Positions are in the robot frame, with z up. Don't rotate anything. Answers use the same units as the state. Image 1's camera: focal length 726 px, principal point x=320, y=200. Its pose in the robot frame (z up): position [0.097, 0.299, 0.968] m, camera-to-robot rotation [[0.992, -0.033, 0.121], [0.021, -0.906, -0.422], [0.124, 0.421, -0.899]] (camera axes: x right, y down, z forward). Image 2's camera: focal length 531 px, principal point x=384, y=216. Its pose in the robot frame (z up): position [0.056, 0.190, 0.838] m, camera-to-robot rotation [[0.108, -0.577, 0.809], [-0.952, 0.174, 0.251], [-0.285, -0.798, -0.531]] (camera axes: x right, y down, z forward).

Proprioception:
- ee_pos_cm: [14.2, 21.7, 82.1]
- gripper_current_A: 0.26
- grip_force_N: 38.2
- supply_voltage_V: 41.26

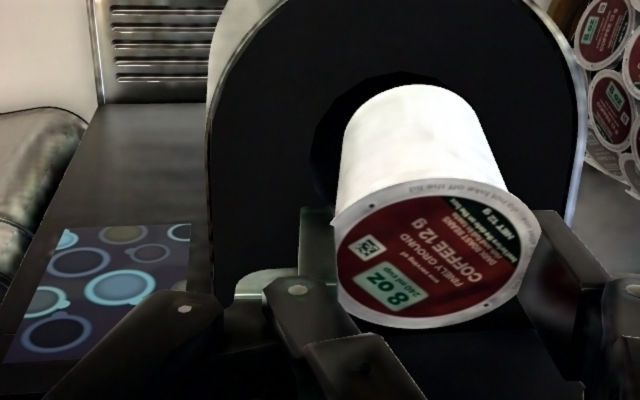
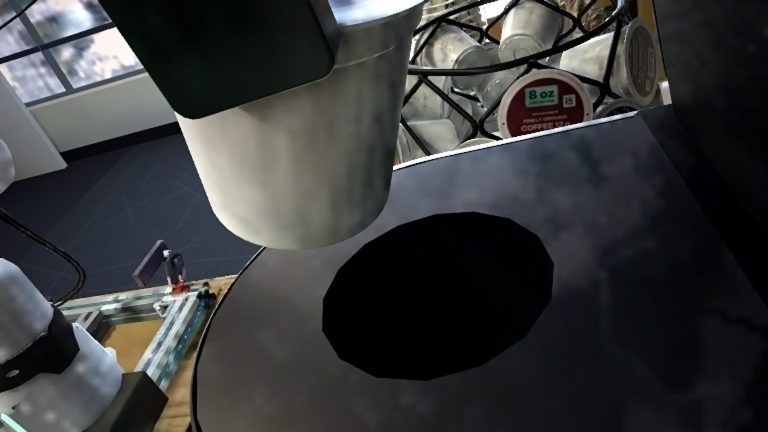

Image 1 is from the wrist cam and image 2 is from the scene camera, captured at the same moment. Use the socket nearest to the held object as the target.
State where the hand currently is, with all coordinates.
[14.2, 21.7, 82.1]
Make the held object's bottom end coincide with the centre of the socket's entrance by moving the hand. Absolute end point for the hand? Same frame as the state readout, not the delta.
[14.7, 19.8, 78.8]
